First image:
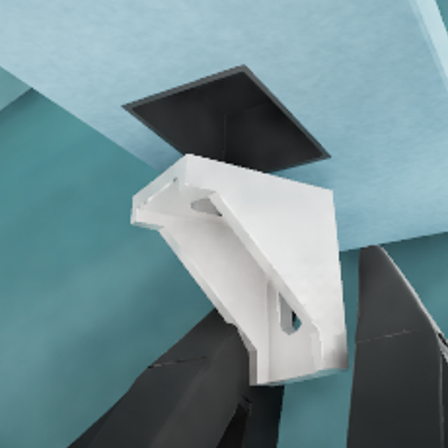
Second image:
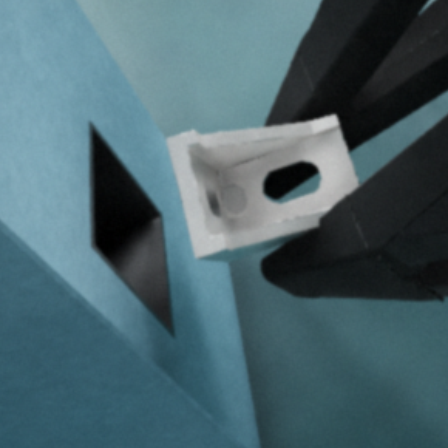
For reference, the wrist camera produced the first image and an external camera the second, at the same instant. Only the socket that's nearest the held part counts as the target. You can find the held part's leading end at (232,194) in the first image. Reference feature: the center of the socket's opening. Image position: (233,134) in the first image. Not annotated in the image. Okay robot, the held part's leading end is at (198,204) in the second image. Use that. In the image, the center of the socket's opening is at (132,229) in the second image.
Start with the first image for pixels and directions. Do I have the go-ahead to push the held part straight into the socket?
No. Roll the held part 27° clockwise, as seen from its back end. Then push it straight in.
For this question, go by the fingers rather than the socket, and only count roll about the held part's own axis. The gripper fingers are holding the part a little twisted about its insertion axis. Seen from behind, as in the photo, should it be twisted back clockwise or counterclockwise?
Clockwise
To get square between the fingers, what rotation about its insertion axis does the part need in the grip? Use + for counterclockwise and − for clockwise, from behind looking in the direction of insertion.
-26°
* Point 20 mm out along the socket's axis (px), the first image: (229,240)
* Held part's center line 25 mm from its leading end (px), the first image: (233,355)
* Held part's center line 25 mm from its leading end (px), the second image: (337,159)
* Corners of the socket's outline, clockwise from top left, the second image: (92,125), (160,215), (171,330), (94,248)
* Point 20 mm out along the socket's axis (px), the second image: (242,193)
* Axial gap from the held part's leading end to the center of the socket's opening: 12.1 mm
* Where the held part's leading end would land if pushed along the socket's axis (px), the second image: (132,226)
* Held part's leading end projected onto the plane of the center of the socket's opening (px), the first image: (234,133)
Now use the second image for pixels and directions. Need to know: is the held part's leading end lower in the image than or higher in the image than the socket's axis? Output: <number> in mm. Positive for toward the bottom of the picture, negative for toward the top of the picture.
-0.6
